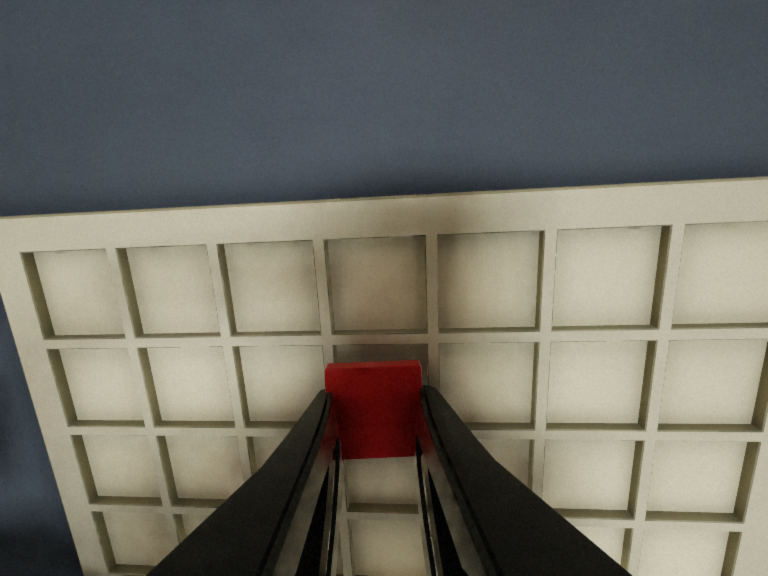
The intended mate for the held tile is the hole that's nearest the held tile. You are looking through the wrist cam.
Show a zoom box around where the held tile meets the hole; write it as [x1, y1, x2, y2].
[280, 300, 470, 490]
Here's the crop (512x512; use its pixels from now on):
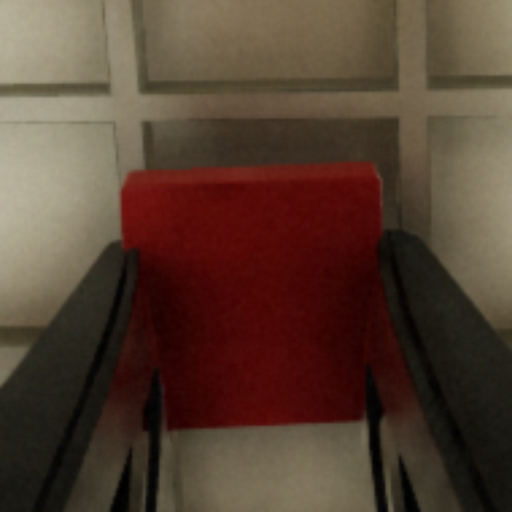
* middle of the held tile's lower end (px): [254, 284]
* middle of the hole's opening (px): [274, 237]
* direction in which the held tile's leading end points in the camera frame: [-0.03, -0.12, 0.99]
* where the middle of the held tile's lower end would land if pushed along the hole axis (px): [260, 257]

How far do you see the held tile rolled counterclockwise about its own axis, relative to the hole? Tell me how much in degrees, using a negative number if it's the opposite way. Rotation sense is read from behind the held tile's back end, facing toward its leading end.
-1.0

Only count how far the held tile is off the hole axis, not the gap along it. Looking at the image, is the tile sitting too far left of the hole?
Yes

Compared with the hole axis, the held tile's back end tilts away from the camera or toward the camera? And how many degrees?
7.3 deg toward

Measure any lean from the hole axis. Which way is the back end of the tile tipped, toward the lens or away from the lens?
Toward the lens

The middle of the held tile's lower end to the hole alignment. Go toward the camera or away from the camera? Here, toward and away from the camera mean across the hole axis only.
toward

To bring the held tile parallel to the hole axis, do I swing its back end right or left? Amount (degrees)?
5.6 deg left
